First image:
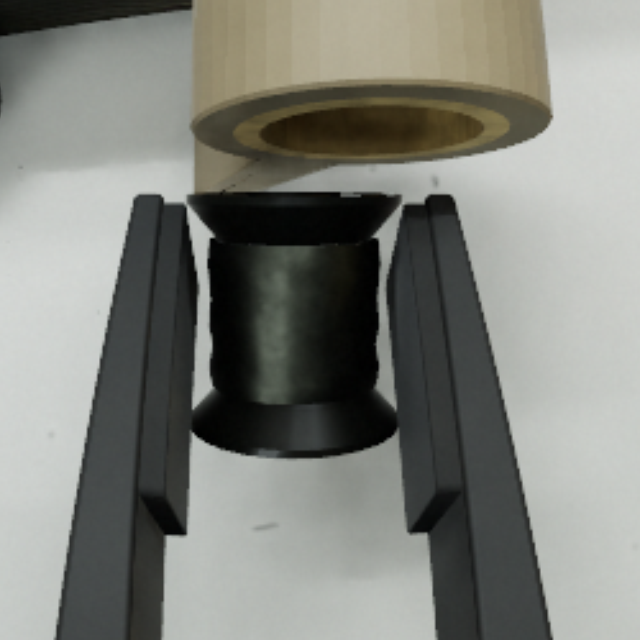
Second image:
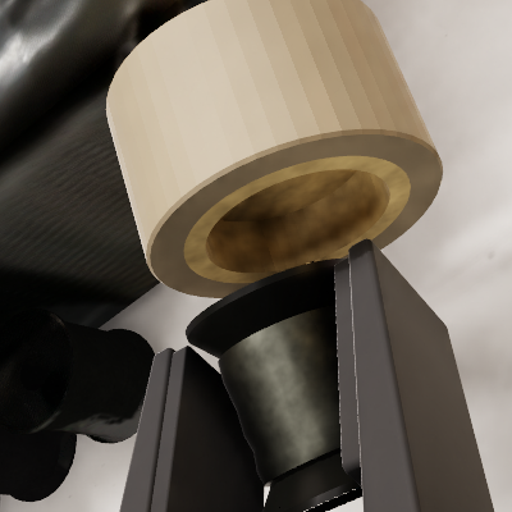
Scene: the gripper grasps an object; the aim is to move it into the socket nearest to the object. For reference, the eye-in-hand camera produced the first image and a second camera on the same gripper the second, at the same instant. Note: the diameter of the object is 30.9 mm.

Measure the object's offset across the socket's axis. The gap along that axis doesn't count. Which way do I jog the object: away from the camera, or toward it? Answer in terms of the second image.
toward
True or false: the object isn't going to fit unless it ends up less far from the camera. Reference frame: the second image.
True
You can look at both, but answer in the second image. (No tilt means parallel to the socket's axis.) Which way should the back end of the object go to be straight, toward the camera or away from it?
Toward the camera, by 8.6°.
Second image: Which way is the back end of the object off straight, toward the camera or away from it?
Away from the camera, by 8.6°.
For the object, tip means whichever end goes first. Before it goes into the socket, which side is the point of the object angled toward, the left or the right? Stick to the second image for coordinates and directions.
It's angled toward the left.
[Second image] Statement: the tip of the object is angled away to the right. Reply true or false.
false
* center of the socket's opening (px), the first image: [371, 134]
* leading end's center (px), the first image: [293, 193]
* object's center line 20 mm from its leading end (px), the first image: [294, 331]
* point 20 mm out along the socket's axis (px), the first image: [375, 276]
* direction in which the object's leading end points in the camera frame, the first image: [0.00, -1.00, -0.03]
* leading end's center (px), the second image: [272, 301]
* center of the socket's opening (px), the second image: [298, 224]
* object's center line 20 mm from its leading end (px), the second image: [318, 412]
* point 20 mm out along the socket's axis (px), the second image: [338, 333]
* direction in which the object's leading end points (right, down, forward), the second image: [-0.37, -0.87, 0.31]
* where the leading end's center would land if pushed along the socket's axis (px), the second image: [259, 260]
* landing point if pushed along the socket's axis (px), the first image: [293, 140]
